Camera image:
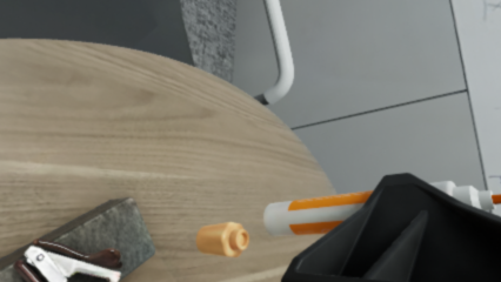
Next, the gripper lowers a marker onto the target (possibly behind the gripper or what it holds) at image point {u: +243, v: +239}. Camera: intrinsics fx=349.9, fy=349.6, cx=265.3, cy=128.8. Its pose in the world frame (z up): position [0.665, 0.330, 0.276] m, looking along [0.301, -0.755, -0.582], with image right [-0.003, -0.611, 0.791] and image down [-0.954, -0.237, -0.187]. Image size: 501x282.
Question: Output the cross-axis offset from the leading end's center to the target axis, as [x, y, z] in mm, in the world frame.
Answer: [-10.4, 11.1, 0.0]
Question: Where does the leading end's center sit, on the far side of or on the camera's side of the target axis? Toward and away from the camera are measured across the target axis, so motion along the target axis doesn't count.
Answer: far side
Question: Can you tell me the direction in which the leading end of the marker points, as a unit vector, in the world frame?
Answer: [-0.03, -0.05, -1.00]
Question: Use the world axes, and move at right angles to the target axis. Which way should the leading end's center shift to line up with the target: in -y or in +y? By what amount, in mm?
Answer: 11.1 mm +y
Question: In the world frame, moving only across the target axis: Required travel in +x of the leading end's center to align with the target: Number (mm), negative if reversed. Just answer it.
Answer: -10.4
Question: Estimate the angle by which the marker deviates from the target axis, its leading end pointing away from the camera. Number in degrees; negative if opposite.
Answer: 2.8
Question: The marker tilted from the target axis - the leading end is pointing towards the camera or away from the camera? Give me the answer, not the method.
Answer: away
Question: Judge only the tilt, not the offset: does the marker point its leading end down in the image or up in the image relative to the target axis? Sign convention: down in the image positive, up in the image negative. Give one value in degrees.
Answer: 1.8
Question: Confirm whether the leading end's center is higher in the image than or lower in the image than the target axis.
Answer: higher
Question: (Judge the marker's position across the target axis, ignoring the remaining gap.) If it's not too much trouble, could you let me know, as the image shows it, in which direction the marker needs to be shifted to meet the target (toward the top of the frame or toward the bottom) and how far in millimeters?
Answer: Toward the bottom of the frame, 10.0 mm
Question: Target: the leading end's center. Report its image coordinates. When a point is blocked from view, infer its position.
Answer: (273, 219)
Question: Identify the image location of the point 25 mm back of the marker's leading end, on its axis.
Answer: (311, 216)
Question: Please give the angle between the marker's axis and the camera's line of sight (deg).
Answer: 50.9
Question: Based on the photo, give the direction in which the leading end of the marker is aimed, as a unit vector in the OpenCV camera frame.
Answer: [-0.76, 0.23, 0.61]
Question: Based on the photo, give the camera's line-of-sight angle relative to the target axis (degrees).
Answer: 48.8
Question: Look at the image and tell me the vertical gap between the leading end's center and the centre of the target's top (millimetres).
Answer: 11.8
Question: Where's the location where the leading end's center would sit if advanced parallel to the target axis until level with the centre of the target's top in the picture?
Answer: (256, 220)
